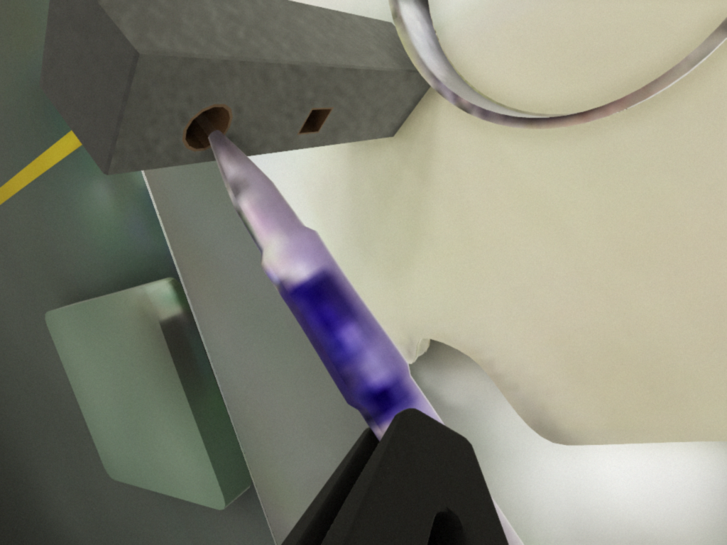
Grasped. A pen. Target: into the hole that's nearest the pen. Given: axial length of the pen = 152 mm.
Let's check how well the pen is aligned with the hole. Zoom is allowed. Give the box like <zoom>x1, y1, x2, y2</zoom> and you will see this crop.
<zoom>110, 50, 350, 290</zoom>
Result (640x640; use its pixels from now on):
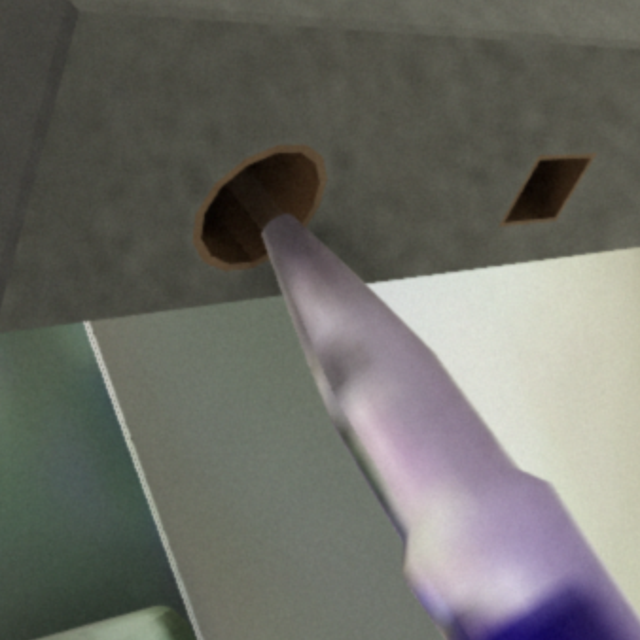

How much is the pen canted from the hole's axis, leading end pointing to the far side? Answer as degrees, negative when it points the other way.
-5

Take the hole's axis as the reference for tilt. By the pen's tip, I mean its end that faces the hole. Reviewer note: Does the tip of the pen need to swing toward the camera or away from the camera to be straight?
The tip needs to swing 5° away from the camera.

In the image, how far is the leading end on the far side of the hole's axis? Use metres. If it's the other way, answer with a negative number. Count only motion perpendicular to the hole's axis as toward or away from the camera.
-0.0002

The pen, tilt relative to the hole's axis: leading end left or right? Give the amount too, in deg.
5° right

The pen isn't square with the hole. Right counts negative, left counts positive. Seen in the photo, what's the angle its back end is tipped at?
5°
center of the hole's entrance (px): [264, 209]
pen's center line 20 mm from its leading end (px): [432, 456]
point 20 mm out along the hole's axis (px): [431, 416]
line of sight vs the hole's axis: 55°
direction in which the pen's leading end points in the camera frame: [-0.56, -0.82, 0.11]
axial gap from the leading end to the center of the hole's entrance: 0.0018 m
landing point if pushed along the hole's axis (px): [263, 208]
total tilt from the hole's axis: 7°
